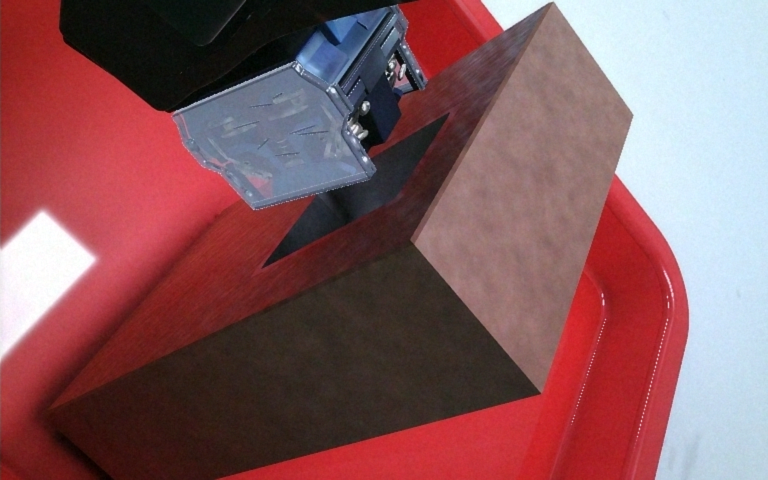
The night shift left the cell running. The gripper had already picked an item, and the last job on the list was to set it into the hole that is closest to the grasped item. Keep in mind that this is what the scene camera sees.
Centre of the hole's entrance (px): [354, 191]
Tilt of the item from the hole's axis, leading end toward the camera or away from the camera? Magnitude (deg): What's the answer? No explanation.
Away, 11°
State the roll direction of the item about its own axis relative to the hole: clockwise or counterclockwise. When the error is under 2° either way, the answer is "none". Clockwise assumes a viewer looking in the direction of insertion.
Clockwise
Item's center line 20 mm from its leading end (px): [277, 61]
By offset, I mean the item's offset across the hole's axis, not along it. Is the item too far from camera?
No
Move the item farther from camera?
Yes
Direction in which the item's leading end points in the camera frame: [0.53, 0.70, 0.47]
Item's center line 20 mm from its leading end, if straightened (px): [270, 63]
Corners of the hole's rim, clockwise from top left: [322, 186], [452, 110], [395, 198], [258, 270]
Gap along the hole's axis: 8.6 mm
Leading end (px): [340, 146]
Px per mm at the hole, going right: 5.2
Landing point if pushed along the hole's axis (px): [370, 181]
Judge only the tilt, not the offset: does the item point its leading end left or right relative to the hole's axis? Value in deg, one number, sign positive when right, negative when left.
-3
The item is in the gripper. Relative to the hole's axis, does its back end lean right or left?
Right
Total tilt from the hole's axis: 12°
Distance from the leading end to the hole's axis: 4.1 mm
